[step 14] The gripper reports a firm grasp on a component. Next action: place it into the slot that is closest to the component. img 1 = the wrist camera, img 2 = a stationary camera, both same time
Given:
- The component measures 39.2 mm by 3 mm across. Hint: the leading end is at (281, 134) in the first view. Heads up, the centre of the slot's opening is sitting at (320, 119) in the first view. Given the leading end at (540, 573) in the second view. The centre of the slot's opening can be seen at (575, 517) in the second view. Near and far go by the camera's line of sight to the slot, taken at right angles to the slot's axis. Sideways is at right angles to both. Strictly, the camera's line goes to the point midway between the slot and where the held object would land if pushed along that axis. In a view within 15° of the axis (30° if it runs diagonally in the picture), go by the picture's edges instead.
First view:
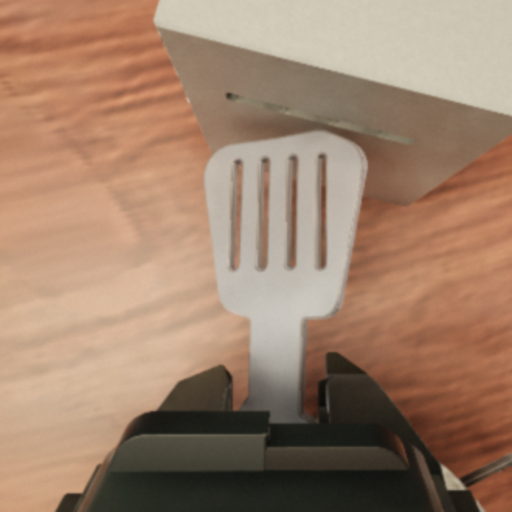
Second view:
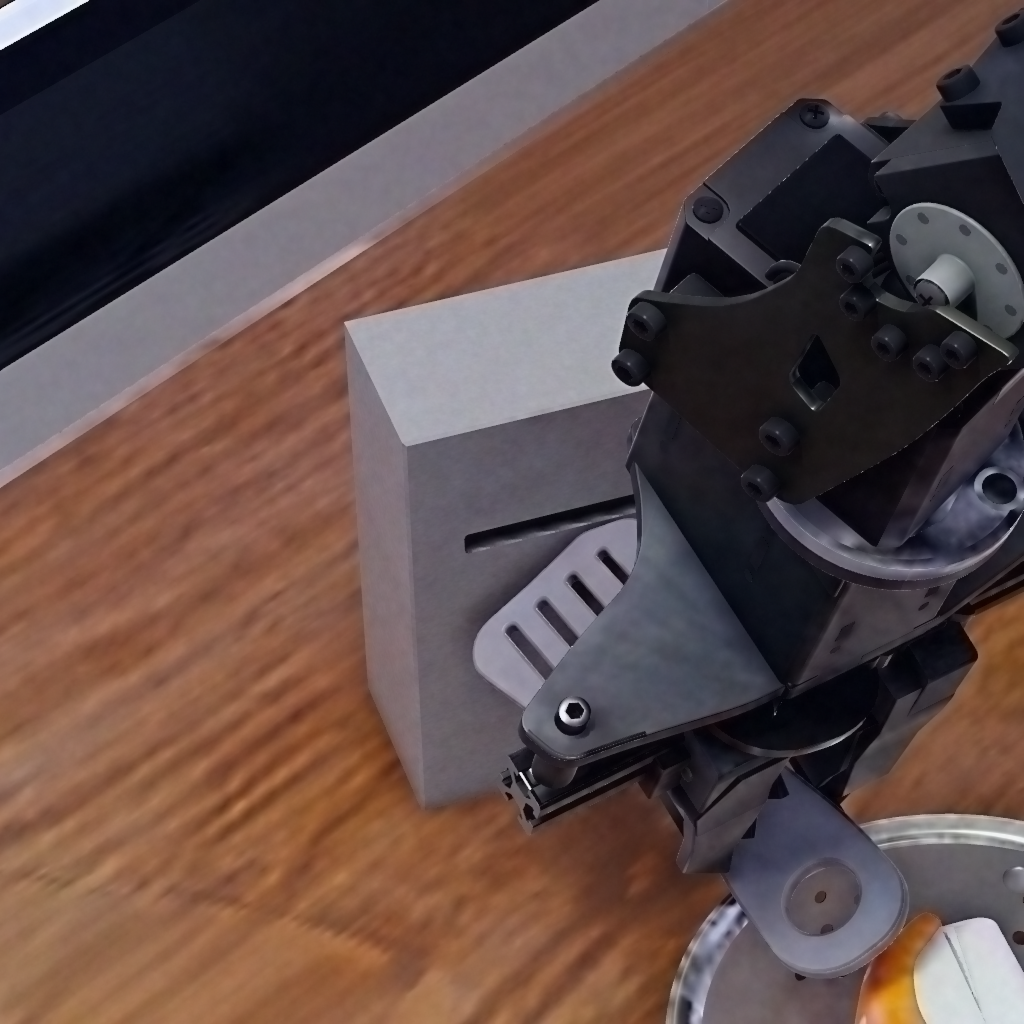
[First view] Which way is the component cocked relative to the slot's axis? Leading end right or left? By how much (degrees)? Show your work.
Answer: Leading end at (281, 134)
50 mm back along its center line: (275, 363)
If it were straight, that would be at (224, 357)
The difference has a component of 50.9 px right
At about 4.74 px/mm, that's 50.9 / 4.74 = 10.7 mm
Its tail end leans asin(10.7 / 50) = 12° that way, so its leading end points left
Answer: 12° left

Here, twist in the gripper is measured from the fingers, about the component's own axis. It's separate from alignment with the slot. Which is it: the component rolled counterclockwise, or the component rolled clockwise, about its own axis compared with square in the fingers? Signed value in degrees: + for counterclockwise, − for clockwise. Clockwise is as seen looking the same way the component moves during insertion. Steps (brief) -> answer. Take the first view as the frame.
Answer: Across its leading end, its midline runs from (229, 139) to (337, 128)
Square in the fingers, that would run from (221, 132) to (341, 136)
So it's rolled about 25° counterclockwise
Answer: 25

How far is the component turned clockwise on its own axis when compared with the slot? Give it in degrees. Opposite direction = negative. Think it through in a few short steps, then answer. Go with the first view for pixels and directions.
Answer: Across its leading end, its midline runs from (229, 139) to (337, 128)
Matched to the slot, that would run from (221, 132) to (341, 136)
So it's rolled about 26° counterclockwise
Answer: -26

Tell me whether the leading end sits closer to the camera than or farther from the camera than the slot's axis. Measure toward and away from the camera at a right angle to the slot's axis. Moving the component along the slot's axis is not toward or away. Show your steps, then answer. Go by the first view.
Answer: The first view: leading end at (281, 134), slot at (320, 119)
The second view: leading end at (540, 573), slot at (575, 517)
Let g be the gap along the axis, d the offset away from the first view's camera, and s the offset to the right in the first view
s ≈ -7.3 mm
In the first view it looks 5.3 mm out along the axis: 0.95 g + 0.32 d + 0.01 s = 5.3
In the second view it looks 5.7 mm out along the axis: 0.72 g + 0.64 d + 0.25 s = 5.7
Solving: g = 2.7 mm, d = 8.7 mm
Answer: farther
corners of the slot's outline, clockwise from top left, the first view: (225, 91), (416, 139), (411, 145), (227, 99)
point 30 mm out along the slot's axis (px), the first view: (286, 258)
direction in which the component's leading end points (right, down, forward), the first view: [0.02, -0.99, 0.13]
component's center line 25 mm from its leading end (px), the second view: (617, 660)
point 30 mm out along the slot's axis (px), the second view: (635, 632)
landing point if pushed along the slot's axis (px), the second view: (534, 562)
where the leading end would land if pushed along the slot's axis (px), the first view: (284, 122)

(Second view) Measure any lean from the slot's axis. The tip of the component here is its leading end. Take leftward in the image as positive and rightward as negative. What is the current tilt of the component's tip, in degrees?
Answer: 11°

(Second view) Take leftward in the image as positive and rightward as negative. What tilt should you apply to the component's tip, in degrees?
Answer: -11°
